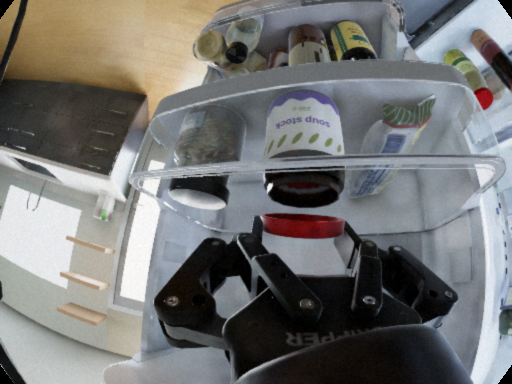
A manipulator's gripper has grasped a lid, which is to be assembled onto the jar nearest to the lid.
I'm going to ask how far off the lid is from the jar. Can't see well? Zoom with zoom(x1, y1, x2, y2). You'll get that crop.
zoom(220, 140, 360, 280)
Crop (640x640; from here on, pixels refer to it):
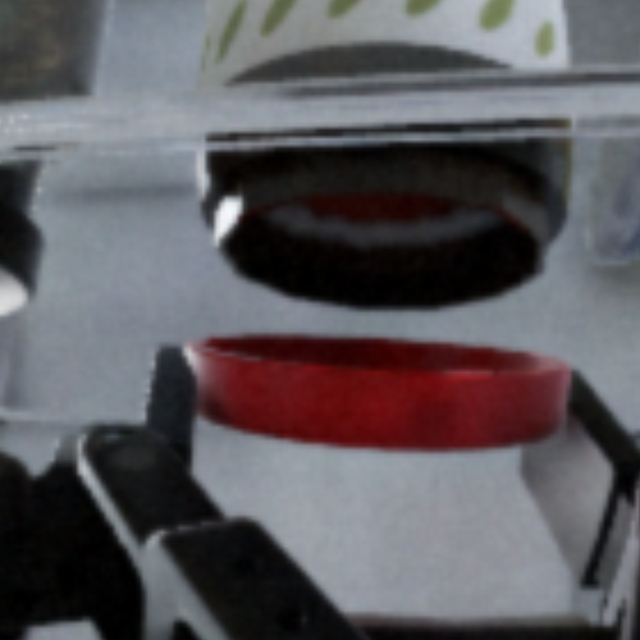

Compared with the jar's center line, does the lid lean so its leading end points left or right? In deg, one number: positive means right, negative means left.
0

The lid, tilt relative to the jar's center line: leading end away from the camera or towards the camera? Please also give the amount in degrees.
Towards, 20°

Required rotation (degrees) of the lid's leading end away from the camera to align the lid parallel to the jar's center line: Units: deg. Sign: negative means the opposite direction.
+20
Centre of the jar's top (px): (382, 261)
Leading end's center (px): (378, 351)
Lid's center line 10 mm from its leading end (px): (374, 411)
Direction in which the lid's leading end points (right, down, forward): [0.05, -1.00, 0.02]
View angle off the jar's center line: 69°
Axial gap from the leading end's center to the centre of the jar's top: 16 mm
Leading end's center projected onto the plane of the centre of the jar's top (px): (383, 262)
